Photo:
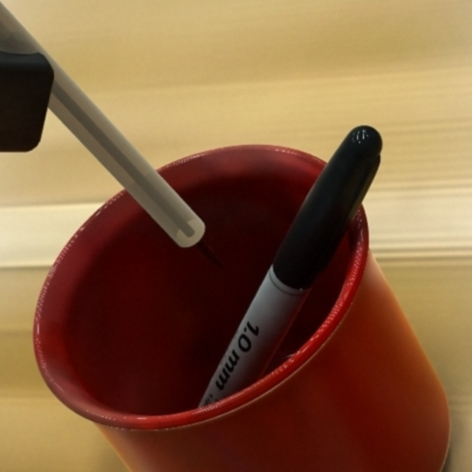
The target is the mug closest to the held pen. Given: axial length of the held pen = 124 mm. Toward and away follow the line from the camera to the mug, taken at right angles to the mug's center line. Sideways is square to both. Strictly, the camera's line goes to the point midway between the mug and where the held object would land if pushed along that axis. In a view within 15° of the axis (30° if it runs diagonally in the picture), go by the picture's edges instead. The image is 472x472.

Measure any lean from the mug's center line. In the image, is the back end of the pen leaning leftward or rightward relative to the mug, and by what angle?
Leftward, 8°

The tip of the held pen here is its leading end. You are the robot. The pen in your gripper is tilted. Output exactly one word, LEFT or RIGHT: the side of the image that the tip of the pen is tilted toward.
RIGHT

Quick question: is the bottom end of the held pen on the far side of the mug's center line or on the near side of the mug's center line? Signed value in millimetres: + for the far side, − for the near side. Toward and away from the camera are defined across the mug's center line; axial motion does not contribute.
-5.8

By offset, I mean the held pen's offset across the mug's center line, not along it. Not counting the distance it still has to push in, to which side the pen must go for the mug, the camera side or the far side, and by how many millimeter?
To the far side, 5.8 mm.

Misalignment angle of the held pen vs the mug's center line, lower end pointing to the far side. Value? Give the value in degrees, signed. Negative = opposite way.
1
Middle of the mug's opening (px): (194,275)
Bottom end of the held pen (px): (224,269)
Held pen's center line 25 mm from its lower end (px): (170,212)
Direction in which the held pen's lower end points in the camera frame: [0.50, 0.56, 0.67]
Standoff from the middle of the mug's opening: 1.8 mm
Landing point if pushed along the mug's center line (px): (227,274)
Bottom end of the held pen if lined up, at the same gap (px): (191,270)
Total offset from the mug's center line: 9.1 mm
